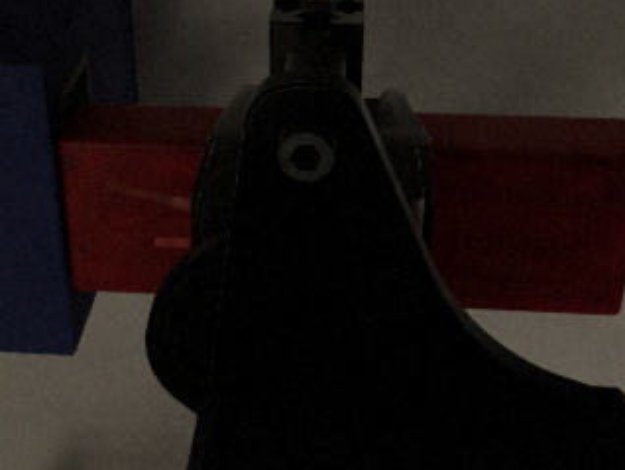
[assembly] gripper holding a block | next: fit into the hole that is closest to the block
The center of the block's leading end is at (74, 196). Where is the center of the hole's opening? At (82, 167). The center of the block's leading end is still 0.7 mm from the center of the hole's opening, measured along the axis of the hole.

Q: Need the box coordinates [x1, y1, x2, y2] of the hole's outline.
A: [61, 62, 100, 271]

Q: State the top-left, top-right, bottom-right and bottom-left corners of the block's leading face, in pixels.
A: (79, 100), (89, 245), (69, 292), (56, 139)

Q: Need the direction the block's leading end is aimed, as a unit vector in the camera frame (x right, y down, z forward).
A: [-1.00, -0.05, 0.08]

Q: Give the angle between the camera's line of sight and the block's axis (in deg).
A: 76.0

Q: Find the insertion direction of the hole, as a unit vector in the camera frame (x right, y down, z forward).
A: [-1.00, -0.03, 0.08]

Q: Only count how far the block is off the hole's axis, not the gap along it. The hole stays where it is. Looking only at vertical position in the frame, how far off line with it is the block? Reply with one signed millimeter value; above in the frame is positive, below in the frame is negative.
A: -5 mm

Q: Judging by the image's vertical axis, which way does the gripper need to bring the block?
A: Up

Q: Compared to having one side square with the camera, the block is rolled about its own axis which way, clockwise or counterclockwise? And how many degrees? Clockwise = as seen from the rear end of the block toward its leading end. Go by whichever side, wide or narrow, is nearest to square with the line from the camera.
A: 30.8° counterclockwise

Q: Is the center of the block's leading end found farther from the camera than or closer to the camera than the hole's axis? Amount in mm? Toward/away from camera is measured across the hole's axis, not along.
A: 8 mm closer

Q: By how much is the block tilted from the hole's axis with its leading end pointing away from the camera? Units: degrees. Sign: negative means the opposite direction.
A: -0.4

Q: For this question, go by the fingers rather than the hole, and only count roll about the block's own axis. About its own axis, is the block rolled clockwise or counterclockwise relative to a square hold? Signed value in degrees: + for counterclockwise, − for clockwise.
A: -1.3
